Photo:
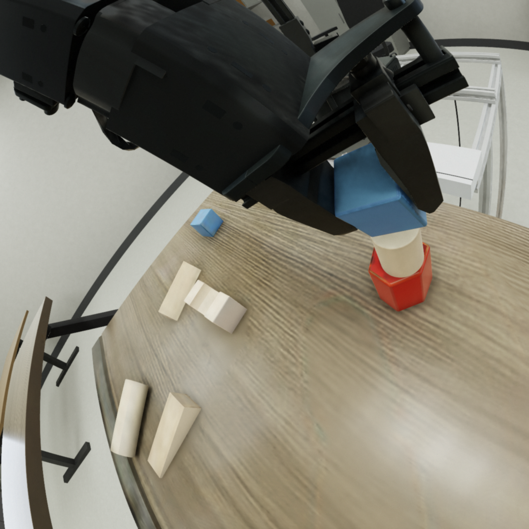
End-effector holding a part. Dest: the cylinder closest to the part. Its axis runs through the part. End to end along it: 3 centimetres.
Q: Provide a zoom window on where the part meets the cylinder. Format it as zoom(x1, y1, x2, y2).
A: zoom(300, 120, 490, 310)
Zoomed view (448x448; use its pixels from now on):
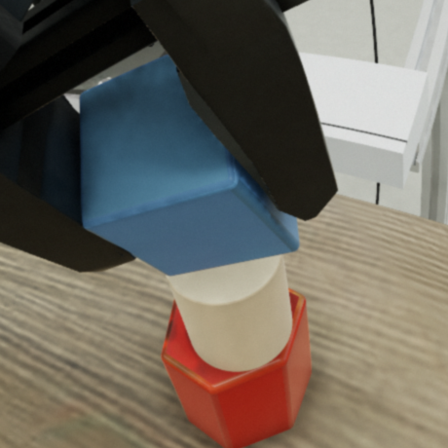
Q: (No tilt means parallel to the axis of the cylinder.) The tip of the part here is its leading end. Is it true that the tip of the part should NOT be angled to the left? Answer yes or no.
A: no
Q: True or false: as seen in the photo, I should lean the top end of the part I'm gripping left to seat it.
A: False
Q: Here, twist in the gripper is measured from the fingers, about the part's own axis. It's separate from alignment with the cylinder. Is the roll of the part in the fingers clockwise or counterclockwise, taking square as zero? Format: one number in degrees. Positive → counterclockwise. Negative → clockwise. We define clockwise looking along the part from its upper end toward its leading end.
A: -6
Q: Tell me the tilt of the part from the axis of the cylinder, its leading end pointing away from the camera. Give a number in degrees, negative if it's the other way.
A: 16
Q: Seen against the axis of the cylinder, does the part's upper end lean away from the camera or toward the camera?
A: Toward
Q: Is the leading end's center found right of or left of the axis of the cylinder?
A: Right
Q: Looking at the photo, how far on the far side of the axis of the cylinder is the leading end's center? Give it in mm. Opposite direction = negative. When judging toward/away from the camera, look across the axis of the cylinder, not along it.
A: -6
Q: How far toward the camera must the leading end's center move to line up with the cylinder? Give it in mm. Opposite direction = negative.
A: -6
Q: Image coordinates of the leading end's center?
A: [226, 198]
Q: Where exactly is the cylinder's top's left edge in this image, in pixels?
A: [162, 268]
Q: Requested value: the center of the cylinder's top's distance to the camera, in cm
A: 14.8 cm
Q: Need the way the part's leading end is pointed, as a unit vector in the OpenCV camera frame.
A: [0.79, 0.21, 0.58]
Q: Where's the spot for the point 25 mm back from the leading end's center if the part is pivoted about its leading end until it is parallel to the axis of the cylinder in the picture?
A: [194, 97]
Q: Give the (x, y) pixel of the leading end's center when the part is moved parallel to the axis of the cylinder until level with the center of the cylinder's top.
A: [244, 268]
